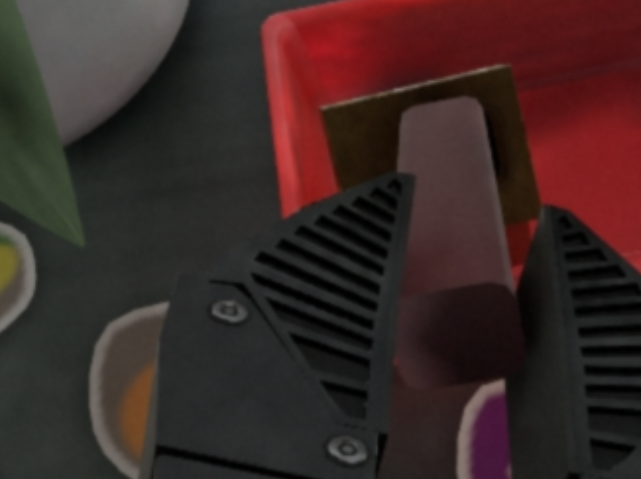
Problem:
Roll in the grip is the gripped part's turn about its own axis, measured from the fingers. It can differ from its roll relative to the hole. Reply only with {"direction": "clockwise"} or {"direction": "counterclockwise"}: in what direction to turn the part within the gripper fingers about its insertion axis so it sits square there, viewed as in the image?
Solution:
{"direction": "clockwise"}

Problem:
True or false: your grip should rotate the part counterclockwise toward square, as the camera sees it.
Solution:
False

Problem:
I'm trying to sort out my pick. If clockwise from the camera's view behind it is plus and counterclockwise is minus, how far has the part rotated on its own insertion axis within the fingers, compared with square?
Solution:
-24°

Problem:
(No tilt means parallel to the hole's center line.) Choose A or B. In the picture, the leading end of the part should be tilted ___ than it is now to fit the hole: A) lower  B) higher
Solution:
A

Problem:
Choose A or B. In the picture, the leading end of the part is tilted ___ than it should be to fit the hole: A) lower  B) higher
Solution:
B

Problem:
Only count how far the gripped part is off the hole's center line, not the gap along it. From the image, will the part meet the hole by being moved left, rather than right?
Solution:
No

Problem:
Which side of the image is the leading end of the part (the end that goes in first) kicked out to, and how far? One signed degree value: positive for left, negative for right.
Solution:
-7°

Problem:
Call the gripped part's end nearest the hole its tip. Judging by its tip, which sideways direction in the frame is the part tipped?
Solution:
Right

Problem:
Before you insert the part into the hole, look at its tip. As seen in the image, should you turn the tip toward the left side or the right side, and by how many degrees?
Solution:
The left side, 7 degrees

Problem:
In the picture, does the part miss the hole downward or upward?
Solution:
It misses upward in the picture.
